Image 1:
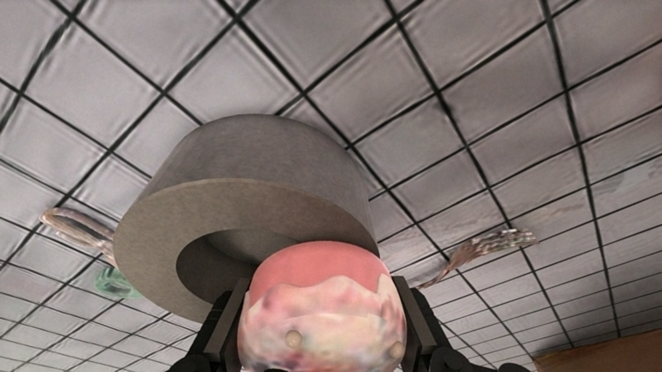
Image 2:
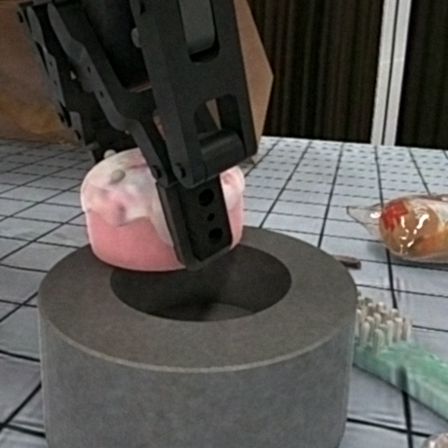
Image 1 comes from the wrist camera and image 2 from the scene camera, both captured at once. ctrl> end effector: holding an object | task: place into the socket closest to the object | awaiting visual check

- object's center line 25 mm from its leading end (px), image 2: [164, 184]
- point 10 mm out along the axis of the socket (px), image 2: [202, 249]
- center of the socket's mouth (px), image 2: [202, 273]
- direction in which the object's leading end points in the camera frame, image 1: [-0.04, -0.57, 0.82]
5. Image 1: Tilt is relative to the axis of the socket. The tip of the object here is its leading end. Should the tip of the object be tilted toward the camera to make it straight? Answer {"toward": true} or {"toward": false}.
{"toward": true}
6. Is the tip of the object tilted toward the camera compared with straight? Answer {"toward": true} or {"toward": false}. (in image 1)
{"toward": false}
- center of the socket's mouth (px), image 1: [255, 278]
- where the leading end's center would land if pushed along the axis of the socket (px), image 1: [321, 279]
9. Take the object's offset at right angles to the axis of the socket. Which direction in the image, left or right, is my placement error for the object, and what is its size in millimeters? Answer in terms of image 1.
Right, 31 mm
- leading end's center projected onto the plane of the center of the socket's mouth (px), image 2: [168, 245]
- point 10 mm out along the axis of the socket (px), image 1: [251, 298]
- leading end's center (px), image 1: [322, 285]
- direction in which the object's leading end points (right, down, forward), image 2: [0.03, 0.97, 0.26]
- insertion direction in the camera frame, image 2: [-0.04, 0.98, 0.21]
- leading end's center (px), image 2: [168, 239]
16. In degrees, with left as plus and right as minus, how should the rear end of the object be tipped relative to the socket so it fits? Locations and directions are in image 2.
-4°
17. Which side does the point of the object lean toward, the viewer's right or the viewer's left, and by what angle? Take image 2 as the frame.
The viewer's right, 4°
